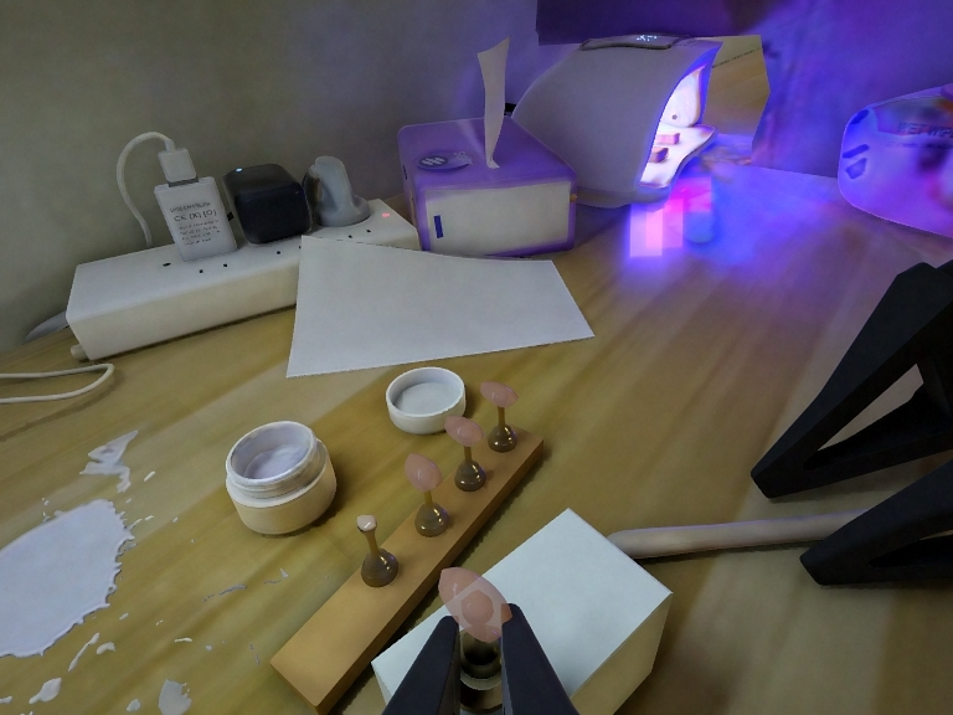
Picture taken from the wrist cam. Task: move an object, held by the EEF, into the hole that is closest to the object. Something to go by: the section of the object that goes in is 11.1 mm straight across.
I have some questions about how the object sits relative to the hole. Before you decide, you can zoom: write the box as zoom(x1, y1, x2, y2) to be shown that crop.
zoom(380, 505, 590, 715)
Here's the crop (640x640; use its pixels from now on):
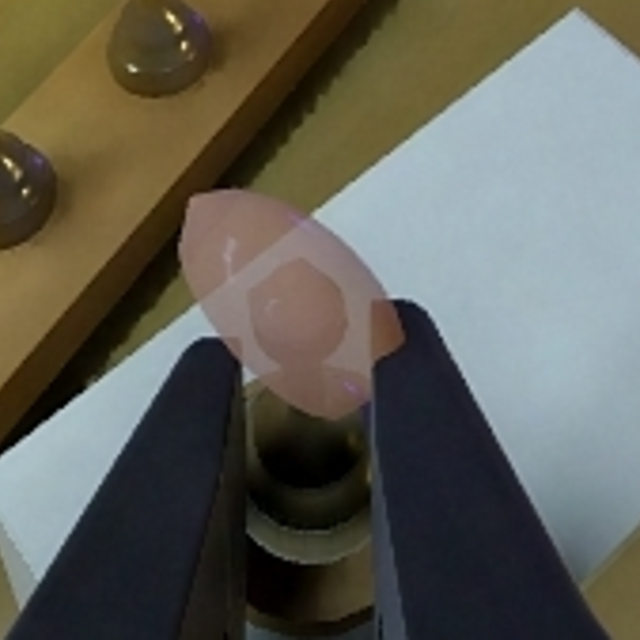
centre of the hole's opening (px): [310, 492]
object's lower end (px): [312, 469]
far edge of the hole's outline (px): [297, 376]
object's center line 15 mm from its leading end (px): [303, 370]
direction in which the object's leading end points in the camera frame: [0.04, 0.76, 0.65]
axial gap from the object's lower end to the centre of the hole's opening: 3.7 mm
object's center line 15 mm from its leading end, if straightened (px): [299, 348]
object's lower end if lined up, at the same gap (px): [307, 465]
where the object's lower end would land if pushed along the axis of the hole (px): [315, 496]
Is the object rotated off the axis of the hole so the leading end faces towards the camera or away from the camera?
away
